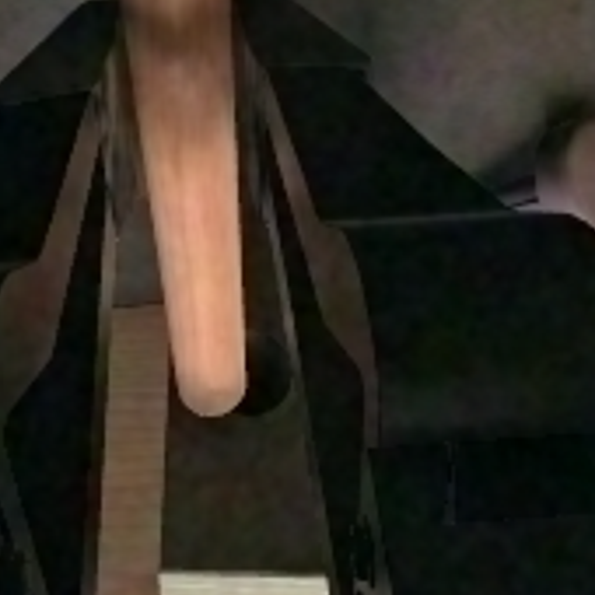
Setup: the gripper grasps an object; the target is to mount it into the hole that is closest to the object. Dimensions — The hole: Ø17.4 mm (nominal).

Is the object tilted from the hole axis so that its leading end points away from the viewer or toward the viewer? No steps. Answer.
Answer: toward
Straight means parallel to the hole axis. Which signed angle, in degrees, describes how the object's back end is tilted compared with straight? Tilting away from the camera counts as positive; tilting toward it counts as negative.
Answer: +6°
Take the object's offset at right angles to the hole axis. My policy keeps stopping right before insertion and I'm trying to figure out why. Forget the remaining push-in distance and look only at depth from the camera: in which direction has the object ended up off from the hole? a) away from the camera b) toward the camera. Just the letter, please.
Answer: b
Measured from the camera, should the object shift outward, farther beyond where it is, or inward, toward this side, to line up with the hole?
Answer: Outward
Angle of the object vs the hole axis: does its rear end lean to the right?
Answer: no
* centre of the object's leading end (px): (212, 385)
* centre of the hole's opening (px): (249, 372)
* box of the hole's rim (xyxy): [207, 330, 292, 415]
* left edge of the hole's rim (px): (207, 366)
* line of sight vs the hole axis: 19°
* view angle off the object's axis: 25°
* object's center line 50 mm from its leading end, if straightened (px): (220, 286)
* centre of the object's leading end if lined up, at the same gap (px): (250, 367)
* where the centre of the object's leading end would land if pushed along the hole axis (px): (211, 390)
